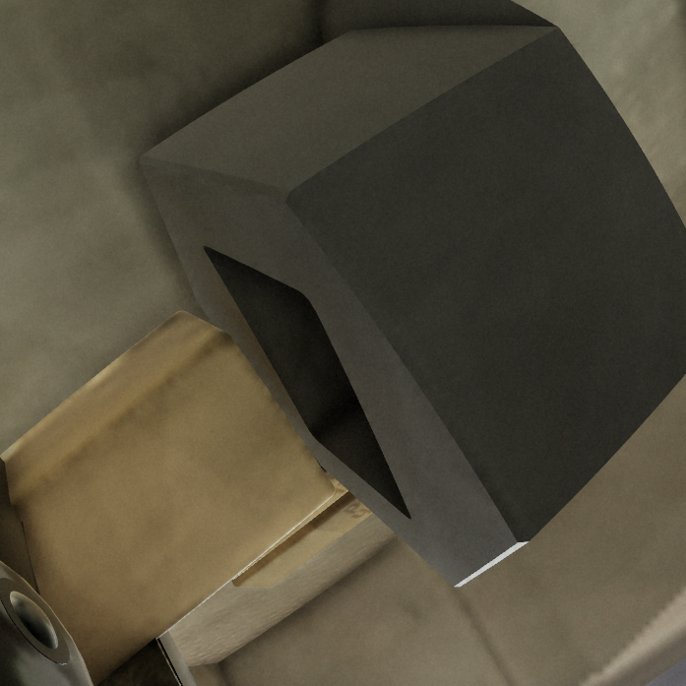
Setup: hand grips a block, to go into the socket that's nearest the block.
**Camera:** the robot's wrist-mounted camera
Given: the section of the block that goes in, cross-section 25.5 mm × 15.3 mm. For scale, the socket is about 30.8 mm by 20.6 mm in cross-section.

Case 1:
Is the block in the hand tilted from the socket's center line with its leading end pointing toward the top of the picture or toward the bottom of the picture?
Up
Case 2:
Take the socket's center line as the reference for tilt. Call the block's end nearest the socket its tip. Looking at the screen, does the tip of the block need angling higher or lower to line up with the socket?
Lower
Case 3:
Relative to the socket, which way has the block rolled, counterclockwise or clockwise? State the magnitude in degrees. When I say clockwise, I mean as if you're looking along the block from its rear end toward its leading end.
Counterclockwise, 8 degrees
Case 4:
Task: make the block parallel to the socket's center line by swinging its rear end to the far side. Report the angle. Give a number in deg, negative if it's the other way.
0
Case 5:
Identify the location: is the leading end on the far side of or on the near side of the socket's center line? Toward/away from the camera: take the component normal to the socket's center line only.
Far side
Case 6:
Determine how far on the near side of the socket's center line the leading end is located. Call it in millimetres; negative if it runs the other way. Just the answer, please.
-10.1
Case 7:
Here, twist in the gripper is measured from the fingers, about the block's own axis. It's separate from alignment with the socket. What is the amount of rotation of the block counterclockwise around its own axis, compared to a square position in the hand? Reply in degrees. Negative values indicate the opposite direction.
2
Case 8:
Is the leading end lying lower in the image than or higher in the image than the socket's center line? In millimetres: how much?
Higher, 2.2 mm
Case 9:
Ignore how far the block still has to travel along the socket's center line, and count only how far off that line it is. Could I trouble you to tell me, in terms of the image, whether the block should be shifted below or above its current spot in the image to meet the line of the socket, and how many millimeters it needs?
Below, 2.2 mm
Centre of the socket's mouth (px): [311, 384]
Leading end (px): [260, 398]
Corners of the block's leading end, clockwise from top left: [179, 304], [228, 329], [341, 494], [283, 447]
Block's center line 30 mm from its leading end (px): [64, 566]
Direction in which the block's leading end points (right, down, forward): [0.76, -0.65, 0.06]
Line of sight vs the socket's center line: 77 degrees
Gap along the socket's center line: 3.4 mm
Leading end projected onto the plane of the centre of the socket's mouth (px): [283, 380]
